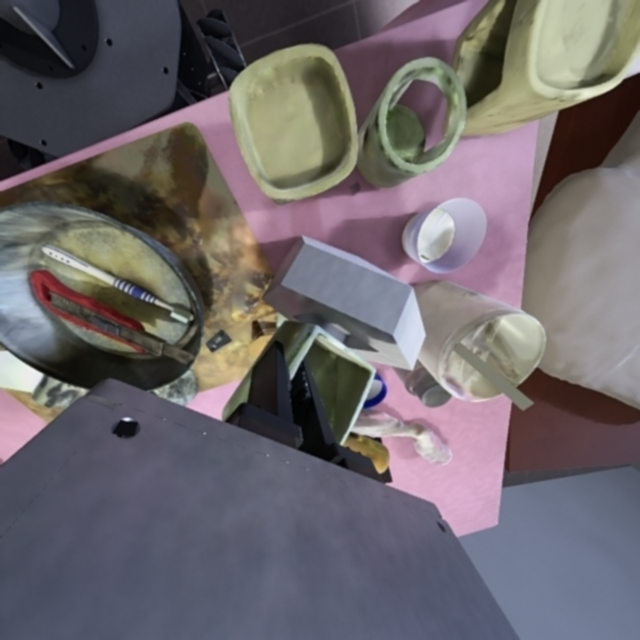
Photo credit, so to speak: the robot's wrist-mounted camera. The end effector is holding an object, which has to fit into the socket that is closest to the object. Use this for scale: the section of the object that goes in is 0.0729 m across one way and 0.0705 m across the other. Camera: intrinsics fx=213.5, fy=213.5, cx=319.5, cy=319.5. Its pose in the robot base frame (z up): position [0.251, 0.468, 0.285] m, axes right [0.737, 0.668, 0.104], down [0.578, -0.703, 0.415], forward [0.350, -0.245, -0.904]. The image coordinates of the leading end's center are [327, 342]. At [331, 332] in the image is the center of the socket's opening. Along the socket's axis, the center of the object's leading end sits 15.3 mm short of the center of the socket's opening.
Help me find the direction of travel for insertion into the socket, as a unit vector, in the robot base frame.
[-0.09, 0.85, -0.52]

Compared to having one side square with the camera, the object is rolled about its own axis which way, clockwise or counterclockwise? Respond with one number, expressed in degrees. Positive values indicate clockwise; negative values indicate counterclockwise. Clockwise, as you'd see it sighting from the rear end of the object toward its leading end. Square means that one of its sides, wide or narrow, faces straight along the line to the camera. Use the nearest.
31

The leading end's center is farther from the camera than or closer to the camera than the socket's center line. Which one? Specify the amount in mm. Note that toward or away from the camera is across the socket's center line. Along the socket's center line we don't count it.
Unclear from this view: probably between 33 mm closer and 12 mm closer. I'd look again from closer, or from another side.

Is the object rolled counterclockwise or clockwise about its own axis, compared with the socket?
Clockwise

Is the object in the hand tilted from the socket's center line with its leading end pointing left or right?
Right

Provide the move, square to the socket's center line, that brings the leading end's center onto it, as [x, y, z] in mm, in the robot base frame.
[13.3, -13.0, -23.5]

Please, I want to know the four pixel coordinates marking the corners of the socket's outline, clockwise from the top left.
[289, 315], [316, 311], [382, 353], [341, 347]

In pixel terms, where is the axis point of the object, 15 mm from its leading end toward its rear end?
[318, 357]

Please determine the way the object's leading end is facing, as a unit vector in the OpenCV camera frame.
[0.51, -0.83, 0.22]

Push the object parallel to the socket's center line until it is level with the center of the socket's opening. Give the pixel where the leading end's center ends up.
[335, 326]
